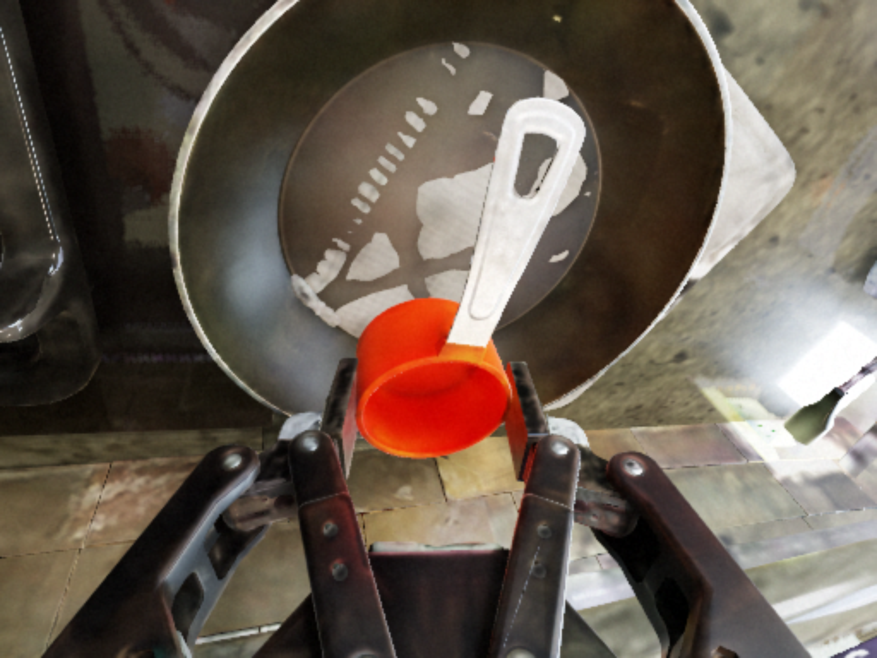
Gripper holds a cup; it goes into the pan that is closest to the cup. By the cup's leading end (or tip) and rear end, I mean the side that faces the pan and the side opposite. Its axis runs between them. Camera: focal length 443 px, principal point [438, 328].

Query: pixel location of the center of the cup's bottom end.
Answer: [423, 347]

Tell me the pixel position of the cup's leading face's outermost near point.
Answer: [398, 300]

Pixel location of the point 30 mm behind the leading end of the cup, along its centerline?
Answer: [434, 408]

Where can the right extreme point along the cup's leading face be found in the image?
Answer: [485, 325]

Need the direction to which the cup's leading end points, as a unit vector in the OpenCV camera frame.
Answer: [-0.16, -0.66, 0.74]

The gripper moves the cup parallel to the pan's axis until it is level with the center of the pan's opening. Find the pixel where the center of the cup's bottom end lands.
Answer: [419, 335]

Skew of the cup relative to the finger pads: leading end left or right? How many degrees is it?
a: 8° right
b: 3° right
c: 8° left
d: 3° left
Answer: c

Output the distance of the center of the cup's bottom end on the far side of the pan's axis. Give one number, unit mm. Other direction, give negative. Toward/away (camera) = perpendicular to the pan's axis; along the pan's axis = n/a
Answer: 15.4

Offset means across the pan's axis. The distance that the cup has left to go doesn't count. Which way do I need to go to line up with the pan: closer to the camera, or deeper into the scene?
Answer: Closer to the camera.

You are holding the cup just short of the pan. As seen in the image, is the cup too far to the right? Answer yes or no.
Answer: No

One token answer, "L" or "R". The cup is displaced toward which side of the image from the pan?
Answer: L

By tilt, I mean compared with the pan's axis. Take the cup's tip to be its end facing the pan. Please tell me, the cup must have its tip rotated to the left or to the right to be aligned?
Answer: To the left.
